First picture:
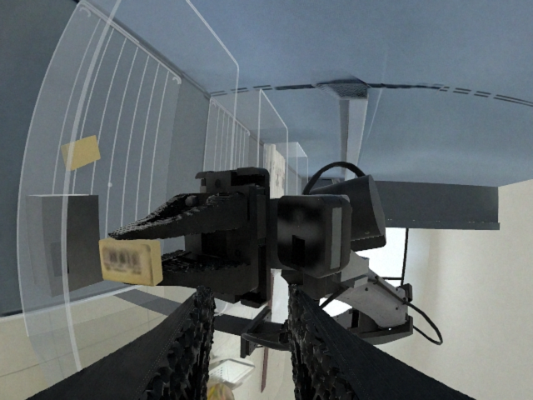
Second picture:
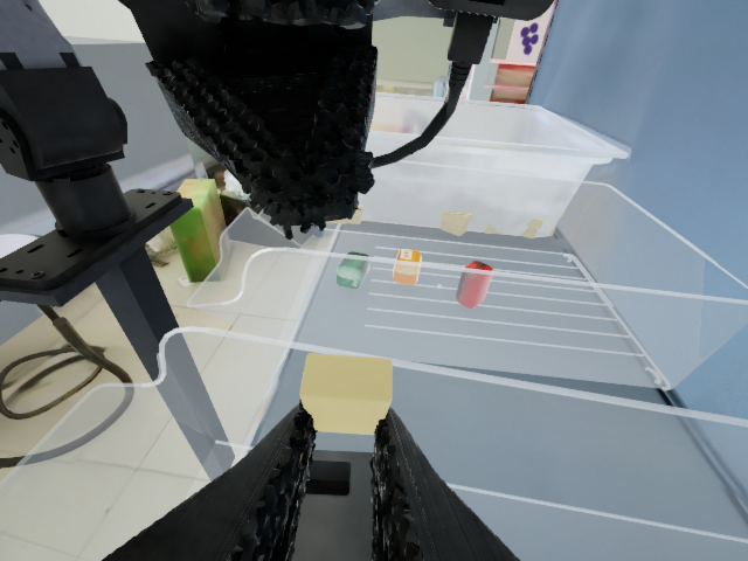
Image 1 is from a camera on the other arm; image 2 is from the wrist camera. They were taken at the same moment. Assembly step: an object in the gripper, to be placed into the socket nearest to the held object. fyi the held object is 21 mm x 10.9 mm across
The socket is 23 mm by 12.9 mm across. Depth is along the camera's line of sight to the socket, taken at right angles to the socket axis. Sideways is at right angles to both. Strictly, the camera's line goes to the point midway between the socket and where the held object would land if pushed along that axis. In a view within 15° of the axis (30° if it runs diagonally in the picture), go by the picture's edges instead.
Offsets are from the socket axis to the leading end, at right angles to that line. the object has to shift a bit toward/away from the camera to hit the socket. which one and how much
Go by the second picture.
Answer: away, 5.0 mm
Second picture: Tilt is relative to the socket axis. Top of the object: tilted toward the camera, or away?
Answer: Toward
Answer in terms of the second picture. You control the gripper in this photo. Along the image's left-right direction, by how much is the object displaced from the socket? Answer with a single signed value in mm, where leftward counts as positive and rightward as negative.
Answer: -9.6 mm
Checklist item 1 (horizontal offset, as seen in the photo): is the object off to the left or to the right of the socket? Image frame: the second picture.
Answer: Right
